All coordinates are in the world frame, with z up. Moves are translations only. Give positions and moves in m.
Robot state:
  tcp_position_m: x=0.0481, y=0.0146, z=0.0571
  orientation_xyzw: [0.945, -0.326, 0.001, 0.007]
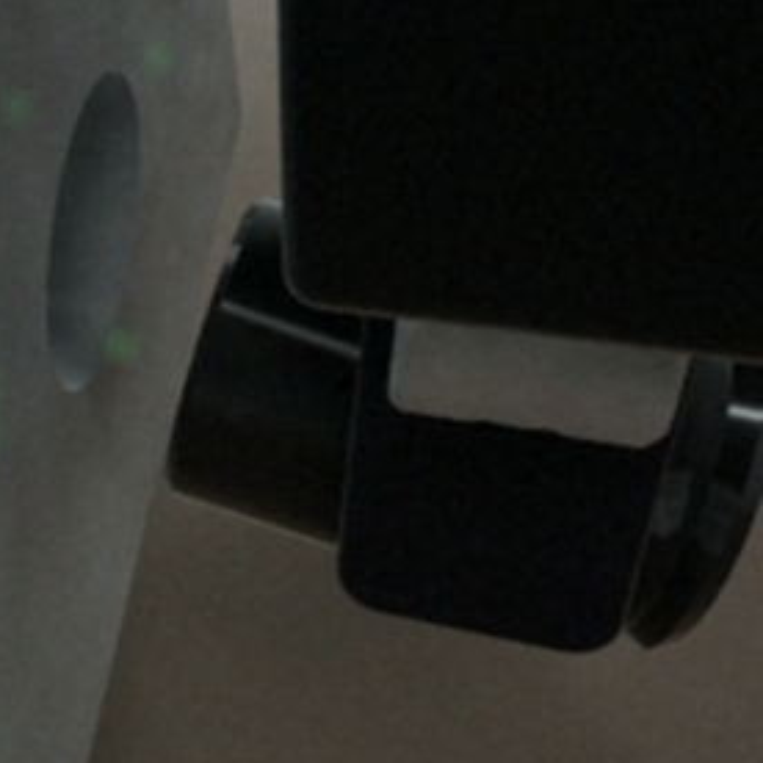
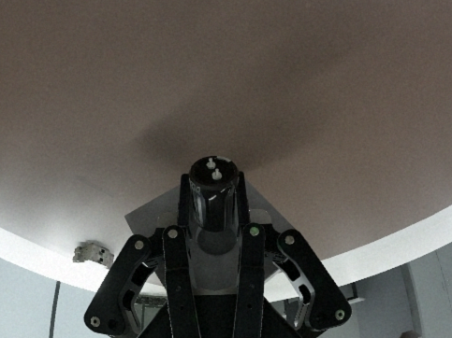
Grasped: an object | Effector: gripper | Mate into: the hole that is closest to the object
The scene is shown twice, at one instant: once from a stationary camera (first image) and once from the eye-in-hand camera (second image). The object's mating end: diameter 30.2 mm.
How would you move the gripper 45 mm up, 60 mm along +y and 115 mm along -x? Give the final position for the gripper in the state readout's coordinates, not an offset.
x=-0.0669, y=0.0746, z=0.1021
